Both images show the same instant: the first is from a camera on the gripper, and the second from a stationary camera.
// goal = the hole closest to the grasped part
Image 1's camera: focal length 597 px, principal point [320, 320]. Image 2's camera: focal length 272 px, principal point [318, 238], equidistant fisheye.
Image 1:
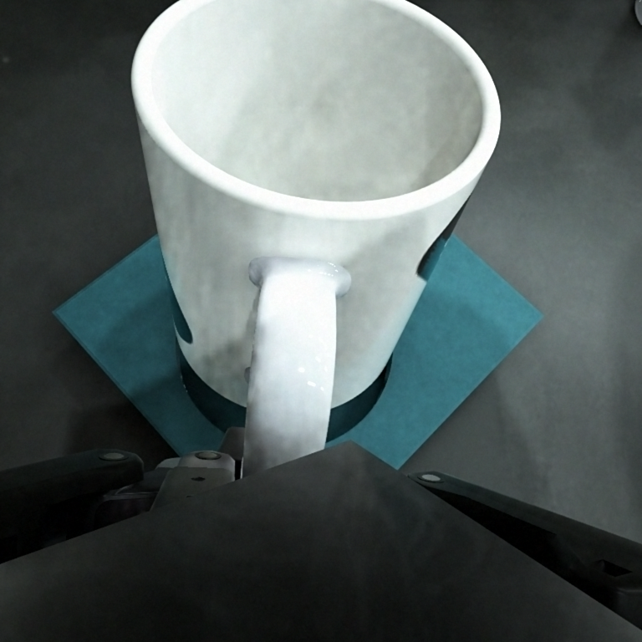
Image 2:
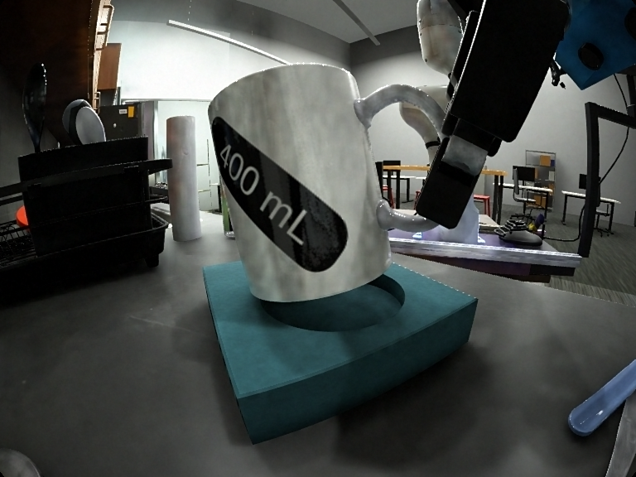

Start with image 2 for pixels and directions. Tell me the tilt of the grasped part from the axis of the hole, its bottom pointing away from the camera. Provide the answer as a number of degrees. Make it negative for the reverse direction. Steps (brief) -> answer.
If it were straight, the grasped part would be seen about 68° from end-on
It's seen about 74° from end-on
Its tail end leans 74 - 68 = 6° farther from the camera, so its bottom points closer to the camera
Final answer: -6

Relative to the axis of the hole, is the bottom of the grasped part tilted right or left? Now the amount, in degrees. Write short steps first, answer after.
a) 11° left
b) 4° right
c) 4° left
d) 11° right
Bottom at [320, 272]
50 mm back along its center line: [302, 188]
If it were straight, that would be at [318, 186]
The difference has a component of 16.6 px left
At about 1.8 px/mm, that's 16.6 / 1.8 = 9.2 mm
Its tail end leans asin(9.2 / 50) = 11° that way, so its bottom points right
Final answer: d

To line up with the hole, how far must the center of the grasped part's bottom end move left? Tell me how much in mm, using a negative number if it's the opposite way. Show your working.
Bottom at [320, 272], hole at [332, 291]
Gap along the axis ≈ 11.4 mm
Pushed straight in, it lands at [321, 289]
Its miss has a component of 11.4 px left
Scale that way ≈ 1.67 px/mm
Offset = 11.4 / 1.67 = 6.8 mm
Final answer: -6.8

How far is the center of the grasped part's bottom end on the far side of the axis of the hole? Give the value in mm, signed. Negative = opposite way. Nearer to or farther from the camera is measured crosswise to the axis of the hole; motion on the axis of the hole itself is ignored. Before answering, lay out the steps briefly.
Image 2: bottom at [320, 272], hole at [332, 291]
Image 1: bottom at [287, 313], hole at [285, 340]
Let g be the gap along the axis, d the offset away from image 2's camera, and s the offset to the right in image 2
s ≈ -6.8 mm
In image 2 it looks 11.1 mm out along the axis: 0.9 g + 0.44 d + 0.01 s = 11.1
In image 1 it looks -0.5 mm across the axis (right is positive): 0.94 d + 0.35 s = -0.5
Solving: g = 11.4 mm, d = 2.0 mm
Final answer: 2.0
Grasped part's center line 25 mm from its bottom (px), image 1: [292, 275]
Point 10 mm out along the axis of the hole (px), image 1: [286, 332]
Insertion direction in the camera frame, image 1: [-0.09, 0.34, 0.94]
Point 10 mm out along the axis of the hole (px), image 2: [332, 275]
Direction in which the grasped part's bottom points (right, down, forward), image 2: [0.21, 0.97, 0.15]
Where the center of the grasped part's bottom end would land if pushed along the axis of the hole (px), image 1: [286, 323]

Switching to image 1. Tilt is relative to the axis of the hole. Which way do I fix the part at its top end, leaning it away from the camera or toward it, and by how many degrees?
Toward the camera, 12°

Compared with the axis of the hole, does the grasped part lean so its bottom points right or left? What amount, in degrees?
1° left
